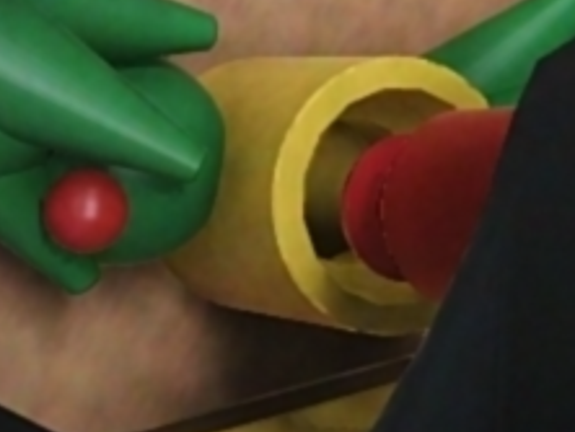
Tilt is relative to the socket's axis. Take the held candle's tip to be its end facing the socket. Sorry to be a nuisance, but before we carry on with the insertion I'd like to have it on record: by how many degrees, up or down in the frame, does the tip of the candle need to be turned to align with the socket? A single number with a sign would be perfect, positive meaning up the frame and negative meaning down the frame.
+3°
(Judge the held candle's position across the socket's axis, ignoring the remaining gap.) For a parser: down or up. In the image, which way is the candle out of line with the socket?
down
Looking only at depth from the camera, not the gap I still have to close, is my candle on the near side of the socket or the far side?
It's on the near side.
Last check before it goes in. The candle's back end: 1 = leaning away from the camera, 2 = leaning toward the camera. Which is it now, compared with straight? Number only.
1
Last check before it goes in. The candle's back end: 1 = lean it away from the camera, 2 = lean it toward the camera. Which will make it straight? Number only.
2
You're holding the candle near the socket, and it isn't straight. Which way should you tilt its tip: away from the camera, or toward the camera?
away
